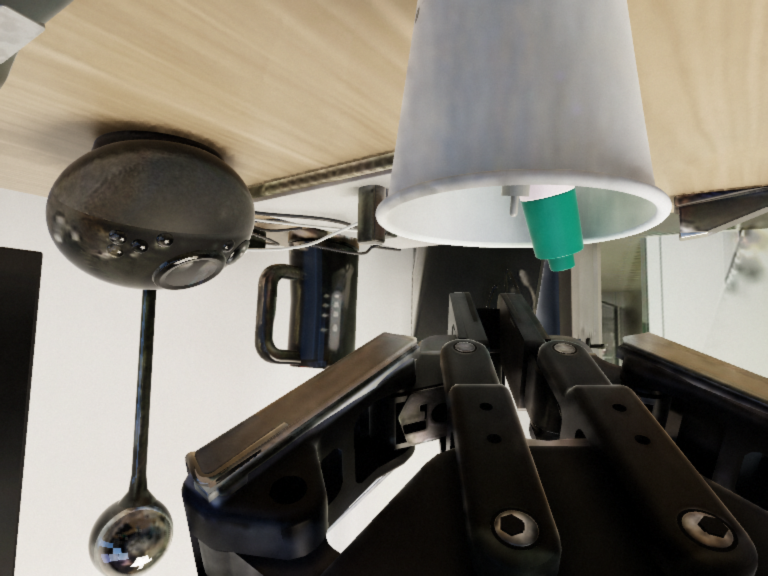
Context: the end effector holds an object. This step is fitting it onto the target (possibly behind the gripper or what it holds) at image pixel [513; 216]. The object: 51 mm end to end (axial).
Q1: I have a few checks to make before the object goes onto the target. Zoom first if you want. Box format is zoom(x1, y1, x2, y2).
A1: zoom(390, 180, 580, 370)
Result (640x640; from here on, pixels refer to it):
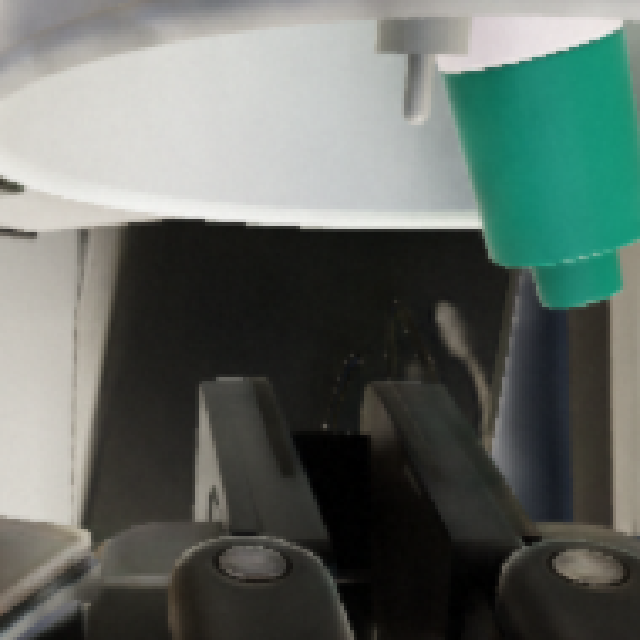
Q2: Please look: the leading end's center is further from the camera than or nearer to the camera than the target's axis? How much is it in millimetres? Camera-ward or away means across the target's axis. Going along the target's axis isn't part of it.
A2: 3 mm further
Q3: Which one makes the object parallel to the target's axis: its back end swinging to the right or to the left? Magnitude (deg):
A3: 0.8° left
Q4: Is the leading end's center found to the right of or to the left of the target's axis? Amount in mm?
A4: 10 mm left
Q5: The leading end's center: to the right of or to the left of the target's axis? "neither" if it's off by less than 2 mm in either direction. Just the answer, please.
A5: Left
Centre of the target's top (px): (416, 122)
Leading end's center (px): (312, 435)
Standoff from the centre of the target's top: 31 mm
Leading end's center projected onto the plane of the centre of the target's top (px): (313, 131)
